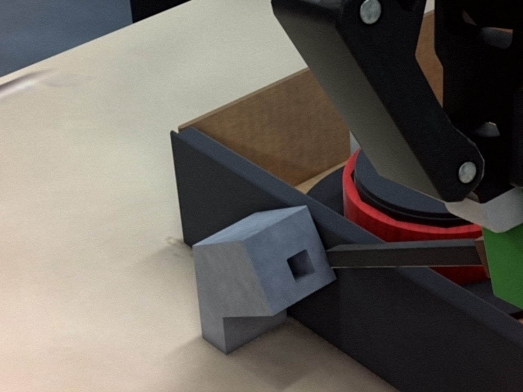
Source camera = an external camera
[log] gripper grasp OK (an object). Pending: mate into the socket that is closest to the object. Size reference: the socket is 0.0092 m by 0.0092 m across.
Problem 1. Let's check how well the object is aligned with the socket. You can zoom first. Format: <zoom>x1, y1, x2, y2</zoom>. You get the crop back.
<zoom>270, 170, 410, 310</zoom>
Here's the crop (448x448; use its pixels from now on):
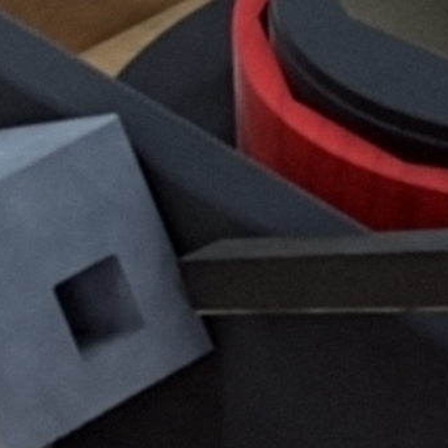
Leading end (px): (184, 277)
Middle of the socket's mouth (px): (99, 307)
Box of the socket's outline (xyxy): [51, 251, 147, 364]
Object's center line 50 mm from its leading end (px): (409, 270)
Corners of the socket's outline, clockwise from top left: (51, 286), (115, 251), (147, 328), (83, 364)
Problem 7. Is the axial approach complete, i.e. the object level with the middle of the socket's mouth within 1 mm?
No
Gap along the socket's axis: 15.3 mm
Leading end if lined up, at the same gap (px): (178, 301)
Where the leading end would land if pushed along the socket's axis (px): (105, 284)
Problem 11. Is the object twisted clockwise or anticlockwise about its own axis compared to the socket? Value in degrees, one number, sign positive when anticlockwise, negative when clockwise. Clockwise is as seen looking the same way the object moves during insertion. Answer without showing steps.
-2
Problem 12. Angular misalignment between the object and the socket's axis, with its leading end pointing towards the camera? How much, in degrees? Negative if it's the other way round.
-9
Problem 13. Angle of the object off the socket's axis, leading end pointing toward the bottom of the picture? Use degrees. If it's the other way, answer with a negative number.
-1
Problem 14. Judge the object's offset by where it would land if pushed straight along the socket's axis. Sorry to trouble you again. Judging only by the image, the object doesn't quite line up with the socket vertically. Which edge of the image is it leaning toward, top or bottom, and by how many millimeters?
Top, 2.5 mm
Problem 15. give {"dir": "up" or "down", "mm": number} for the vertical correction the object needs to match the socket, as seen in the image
{"dir": "down", "mm": 2.5}
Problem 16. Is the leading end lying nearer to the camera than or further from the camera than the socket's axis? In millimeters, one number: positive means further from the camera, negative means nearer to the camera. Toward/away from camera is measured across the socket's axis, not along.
+1.0
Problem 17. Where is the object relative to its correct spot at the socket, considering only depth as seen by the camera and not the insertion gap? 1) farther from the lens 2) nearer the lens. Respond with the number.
1
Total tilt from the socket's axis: 9°
